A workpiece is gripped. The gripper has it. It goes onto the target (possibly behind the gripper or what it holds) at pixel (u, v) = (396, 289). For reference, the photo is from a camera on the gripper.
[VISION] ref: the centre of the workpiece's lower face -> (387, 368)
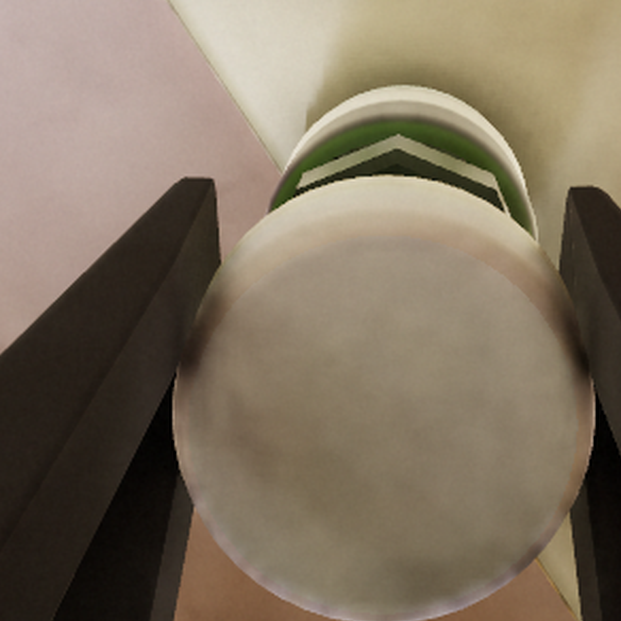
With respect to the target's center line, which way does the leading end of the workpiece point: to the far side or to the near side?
Near side
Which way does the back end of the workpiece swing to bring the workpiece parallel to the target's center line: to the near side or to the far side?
Near side
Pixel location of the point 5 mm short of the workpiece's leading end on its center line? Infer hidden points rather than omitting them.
(385, 398)
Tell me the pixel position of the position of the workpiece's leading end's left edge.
(189, 352)
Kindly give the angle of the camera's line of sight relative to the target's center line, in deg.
19
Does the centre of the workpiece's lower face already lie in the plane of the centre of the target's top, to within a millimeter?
No
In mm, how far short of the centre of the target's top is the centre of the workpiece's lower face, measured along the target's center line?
17.5 mm
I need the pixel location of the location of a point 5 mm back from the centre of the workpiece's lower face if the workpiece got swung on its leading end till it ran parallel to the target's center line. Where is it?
(384, 394)
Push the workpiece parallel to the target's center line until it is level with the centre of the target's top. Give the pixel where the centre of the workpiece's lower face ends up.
(393, 293)
